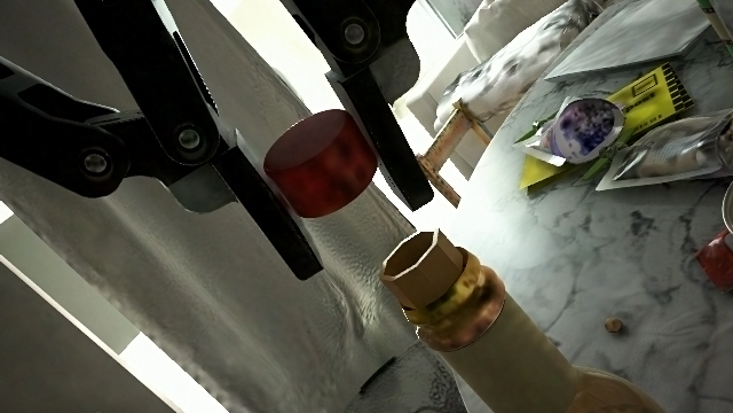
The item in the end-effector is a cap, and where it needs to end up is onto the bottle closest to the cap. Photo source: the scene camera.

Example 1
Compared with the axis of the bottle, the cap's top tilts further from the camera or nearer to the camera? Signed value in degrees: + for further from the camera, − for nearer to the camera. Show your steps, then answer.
If it were straight, the cap would be seen about 79° from end-on
It's seen about 62° from end-on
Its top leans 79 - 62 = 17° nearer to the camera, so its bottom points further from the camera
So: -17
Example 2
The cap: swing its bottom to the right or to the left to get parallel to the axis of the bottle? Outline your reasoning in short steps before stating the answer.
Bottom at (334, 183)
10 mm back along its center line: (312, 152)
If it were straight, that would be at (306, 152)
The difference has a component of 4.9 px to the right
At about 4.21 px/mm, that's 4.9 / 4.21 = 1.2 mm
Its top leans asin(1.2 / 10) = 7° that way, so its bottom points to the left
So: Right
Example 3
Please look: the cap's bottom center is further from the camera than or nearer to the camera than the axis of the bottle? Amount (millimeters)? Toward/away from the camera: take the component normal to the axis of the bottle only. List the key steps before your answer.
Bottom at (334, 183), bottle at (408, 253)
Gap along the axis ≈ 25.4 mm
Pushed straight on, it lands at (399, 255)
Its miss has a component of 4.3 px further from the camera
Scale that way ≈ 1.42 px/mm
Offset = 4.3 / 1.42 = 3.0 mm
So: Further, 3.0 mm
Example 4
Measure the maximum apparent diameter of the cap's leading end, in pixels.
99 px
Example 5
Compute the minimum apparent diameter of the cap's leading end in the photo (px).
47 px
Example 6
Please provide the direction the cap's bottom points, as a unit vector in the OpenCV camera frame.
[0.47, 0.71, 0.52]
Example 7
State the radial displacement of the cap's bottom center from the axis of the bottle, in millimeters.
3.7 mm
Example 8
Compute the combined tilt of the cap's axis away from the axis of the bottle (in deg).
18°
